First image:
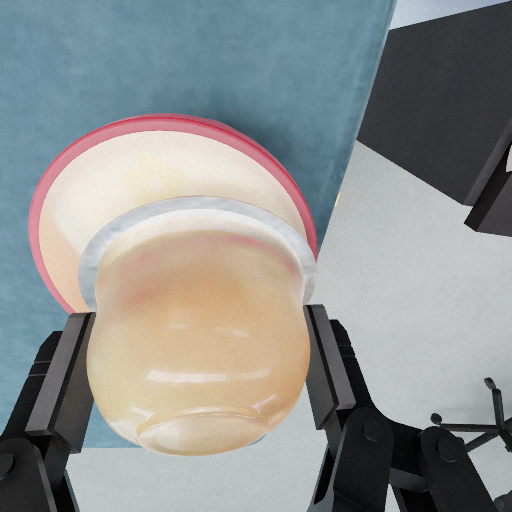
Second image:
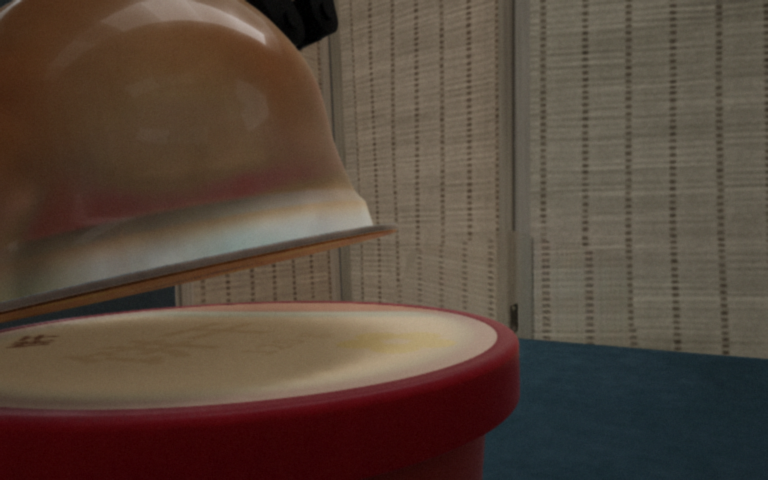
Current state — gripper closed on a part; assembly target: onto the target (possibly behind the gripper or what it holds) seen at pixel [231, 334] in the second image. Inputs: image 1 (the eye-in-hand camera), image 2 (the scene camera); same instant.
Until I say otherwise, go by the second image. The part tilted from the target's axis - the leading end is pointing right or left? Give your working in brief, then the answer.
Leading end at (162, 285)
50 mm back along its center line: (108, 42)
If it were straight, that would be at (155, 33)
The difference has a component of 49.3 px left
At about 5.38 px/mm, that's 49.3 / 5.38 = 9.2 mm
Its rear end leans asin(9.2 / 50) = 11° that way, so its leading end points right
Answer: right
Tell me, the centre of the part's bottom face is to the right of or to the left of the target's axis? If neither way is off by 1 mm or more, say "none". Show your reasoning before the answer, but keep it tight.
Leading end at (162, 285), target at (231, 334)
Gap along the axis ≈ 11.3 mm
Pushed straight on, it lands at (164, 341)
Its miss has a component of 67.2 px left
Scale that way ≈ 5.07 px/mm
Offset = 67.2 / 5.07 = 13.3 mm
Answer: left
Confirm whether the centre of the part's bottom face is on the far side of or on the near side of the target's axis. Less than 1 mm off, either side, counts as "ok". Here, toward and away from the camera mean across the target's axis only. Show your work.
The second image: leading end at (162, 285), target at (231, 334)
The first image: leading end at (206, 297), target at (180, 268)
Let g be the gap along the axis, d the offset away from the second image's camera, and s the offset to the right in the second image
s ≈ -13.2 mm
In the second image it looks 10.5 mm out along the axis: 0.99 g + 0.16 d + 0.01 s = 10.5
In the first image it looks 8.9 mm out along the axis: 0.58 g + 0.73 d - 0.37 s = 8.9
Solving: g = 11.3 mm, d = -3.5 mm
Answer: near side
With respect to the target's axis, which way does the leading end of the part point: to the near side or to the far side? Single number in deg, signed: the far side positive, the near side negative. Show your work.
If it were straight, the part would be seen about 86° from end-on
It's seen about 91° from end-on
Its rear end leans 91 - 86 = 5° to the far side, so its leading end points to the near side
Answer: -5
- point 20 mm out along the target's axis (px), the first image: (171, 298)
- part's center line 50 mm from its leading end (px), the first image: (206, 428)
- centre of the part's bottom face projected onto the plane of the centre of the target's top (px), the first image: (208, 280)
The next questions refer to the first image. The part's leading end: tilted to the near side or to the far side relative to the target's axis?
near side
